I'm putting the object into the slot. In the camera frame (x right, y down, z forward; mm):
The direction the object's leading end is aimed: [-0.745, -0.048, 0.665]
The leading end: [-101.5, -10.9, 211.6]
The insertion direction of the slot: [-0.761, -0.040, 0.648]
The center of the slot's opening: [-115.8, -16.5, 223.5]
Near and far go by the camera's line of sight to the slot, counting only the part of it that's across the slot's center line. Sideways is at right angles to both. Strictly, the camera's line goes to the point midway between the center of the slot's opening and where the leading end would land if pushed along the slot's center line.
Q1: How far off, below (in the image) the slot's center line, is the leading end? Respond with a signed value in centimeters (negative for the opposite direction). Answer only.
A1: 0.48
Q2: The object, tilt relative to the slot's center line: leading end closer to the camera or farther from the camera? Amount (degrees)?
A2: farther, 1°
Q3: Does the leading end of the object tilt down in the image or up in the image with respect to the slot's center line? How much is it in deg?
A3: 0°
